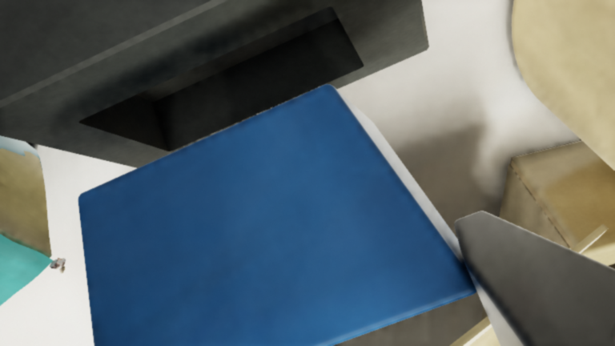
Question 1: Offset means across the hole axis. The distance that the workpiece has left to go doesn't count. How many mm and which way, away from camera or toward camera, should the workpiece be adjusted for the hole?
14.6 mm away from the camera.
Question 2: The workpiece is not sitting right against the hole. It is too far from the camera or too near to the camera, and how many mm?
Too near to the camera, by 14.6 mm.
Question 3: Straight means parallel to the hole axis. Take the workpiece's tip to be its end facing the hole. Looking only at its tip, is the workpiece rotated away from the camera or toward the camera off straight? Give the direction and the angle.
Toward the camera, 1.6°
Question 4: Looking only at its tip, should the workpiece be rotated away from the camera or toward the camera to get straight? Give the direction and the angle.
Away from the camera, 1.6°
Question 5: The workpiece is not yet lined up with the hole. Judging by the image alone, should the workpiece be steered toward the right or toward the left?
Toward the right
